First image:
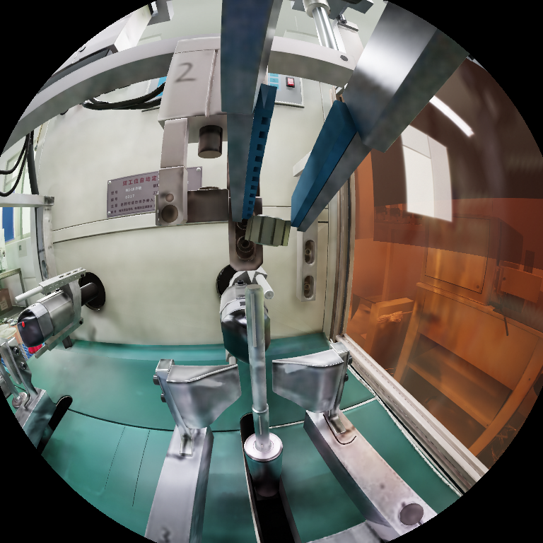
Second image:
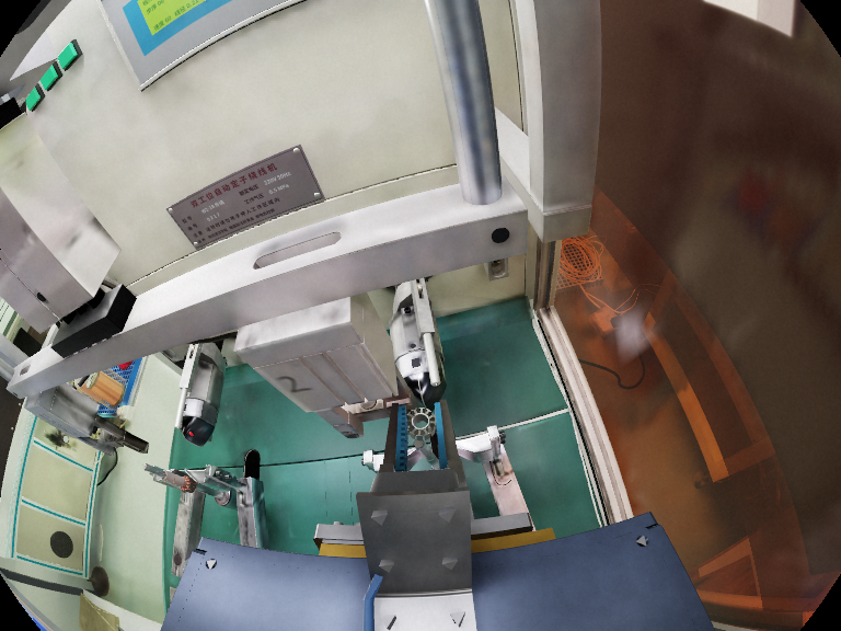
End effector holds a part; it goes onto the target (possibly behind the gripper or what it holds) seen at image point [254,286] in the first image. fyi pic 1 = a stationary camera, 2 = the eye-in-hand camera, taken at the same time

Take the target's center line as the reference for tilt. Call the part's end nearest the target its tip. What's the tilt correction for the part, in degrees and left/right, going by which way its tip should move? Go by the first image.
10° right
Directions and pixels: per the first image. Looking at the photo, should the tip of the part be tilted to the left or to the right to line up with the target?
To the right.
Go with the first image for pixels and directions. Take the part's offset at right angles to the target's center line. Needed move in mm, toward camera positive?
5 mm
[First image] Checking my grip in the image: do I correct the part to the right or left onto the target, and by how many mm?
Left, 5 mm
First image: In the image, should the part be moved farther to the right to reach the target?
No
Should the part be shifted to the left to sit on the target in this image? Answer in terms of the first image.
Yes
